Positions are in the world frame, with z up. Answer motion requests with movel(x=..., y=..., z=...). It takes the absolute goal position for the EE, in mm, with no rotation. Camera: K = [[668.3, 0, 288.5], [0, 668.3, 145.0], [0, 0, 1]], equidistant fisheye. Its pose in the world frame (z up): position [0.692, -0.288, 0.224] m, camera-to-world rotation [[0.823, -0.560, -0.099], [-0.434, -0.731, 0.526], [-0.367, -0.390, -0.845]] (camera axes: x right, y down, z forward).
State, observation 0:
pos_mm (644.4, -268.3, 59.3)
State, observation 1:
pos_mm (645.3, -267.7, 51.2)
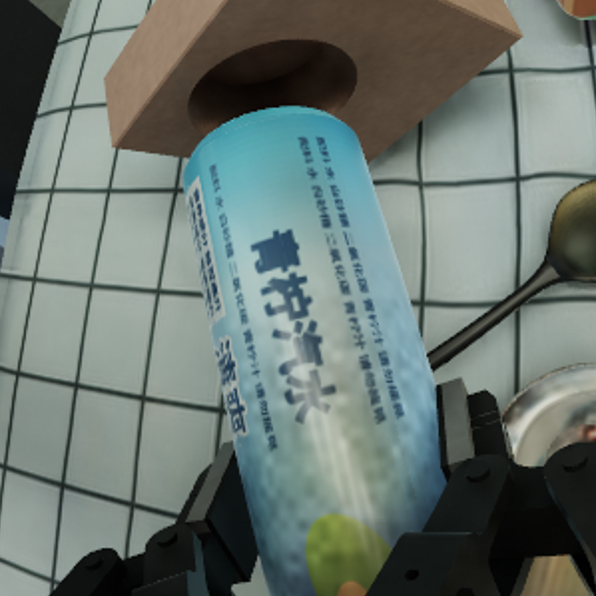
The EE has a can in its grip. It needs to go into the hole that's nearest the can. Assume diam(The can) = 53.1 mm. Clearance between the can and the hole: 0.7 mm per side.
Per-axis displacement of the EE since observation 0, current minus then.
(0.9, 0.6, -8.1)
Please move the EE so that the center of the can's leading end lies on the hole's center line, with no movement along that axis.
movel(x=651.0, y=-269.0, z=49.7)
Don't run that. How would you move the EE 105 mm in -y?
movel(x=645.3, y=-372.7, z=51.2)
